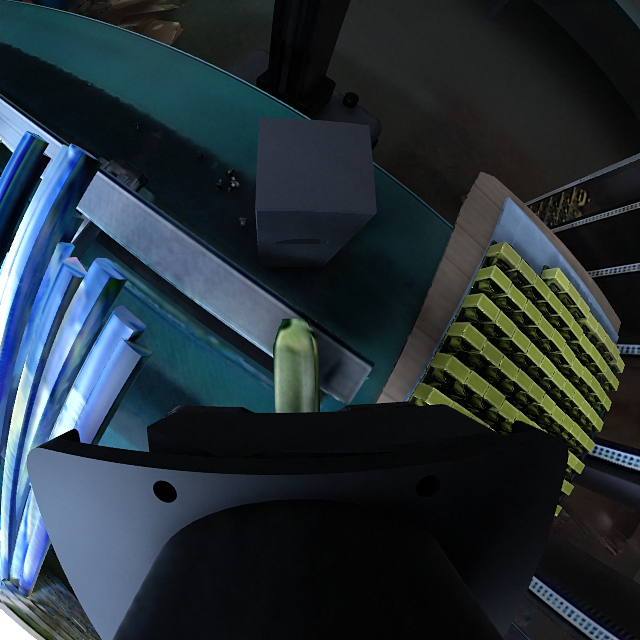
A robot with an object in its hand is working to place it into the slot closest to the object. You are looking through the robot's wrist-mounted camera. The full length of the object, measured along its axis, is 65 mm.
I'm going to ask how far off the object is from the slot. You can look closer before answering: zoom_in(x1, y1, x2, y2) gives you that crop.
zoom_in(180, 210, 420, 450)
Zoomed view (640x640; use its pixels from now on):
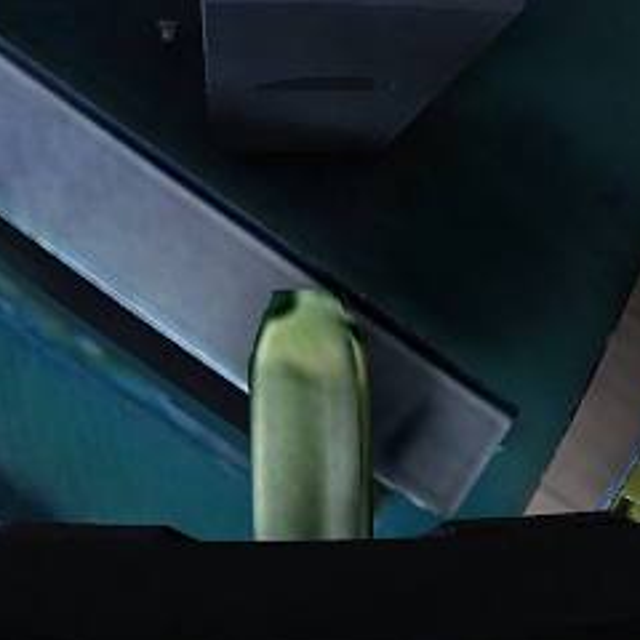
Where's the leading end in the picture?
(308, 288)
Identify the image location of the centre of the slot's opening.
(328, 84)
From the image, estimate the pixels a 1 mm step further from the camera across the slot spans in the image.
1.5
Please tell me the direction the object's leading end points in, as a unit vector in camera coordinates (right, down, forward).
[0.00, -1.00, -0.08]
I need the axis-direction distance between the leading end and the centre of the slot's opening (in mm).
34 mm
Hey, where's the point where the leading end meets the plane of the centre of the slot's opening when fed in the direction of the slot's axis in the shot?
(305, 76)
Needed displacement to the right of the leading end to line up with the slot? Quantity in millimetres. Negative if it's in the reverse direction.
+4
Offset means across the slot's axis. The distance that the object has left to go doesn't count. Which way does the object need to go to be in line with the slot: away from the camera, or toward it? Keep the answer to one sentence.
It needs to go away from the camera.
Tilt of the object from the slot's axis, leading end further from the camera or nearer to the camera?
Nearer
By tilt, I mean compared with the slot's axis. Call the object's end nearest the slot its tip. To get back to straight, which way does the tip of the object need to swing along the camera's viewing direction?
Away from the camera
